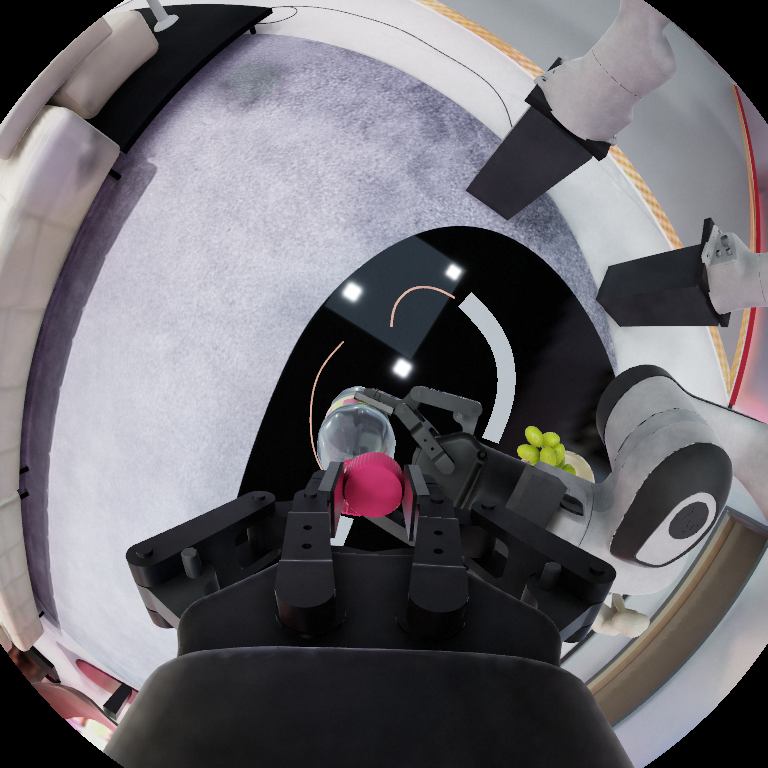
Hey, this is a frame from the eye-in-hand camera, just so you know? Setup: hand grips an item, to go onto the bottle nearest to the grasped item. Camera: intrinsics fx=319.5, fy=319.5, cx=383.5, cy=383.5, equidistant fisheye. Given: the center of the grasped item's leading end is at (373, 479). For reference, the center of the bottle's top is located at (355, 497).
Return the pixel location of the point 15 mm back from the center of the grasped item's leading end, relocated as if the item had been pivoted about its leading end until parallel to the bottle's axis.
(375, 492)
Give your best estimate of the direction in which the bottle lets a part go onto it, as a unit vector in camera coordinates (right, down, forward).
[-0.08, -0.13, 0.99]
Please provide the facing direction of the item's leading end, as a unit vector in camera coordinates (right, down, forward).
[-0.01, -0.11, 0.99]
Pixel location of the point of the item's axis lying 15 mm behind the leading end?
(373, 491)
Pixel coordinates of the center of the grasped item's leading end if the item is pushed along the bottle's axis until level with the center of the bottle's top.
(373, 476)
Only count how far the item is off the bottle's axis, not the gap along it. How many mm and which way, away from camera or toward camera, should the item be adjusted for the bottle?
12 mm away from the camera.
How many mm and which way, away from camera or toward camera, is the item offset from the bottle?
12 mm toward the camera.
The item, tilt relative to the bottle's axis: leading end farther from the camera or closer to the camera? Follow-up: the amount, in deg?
Farther, 1.2 degrees
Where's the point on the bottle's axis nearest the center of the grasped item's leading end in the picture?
(355, 500)
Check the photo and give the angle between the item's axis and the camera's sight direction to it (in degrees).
23.4 degrees
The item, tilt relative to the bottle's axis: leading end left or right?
Right
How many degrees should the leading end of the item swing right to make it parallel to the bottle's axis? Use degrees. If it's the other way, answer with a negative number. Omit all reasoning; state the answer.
-3.9
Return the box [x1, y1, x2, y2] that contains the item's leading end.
[344, 452, 403, 505]
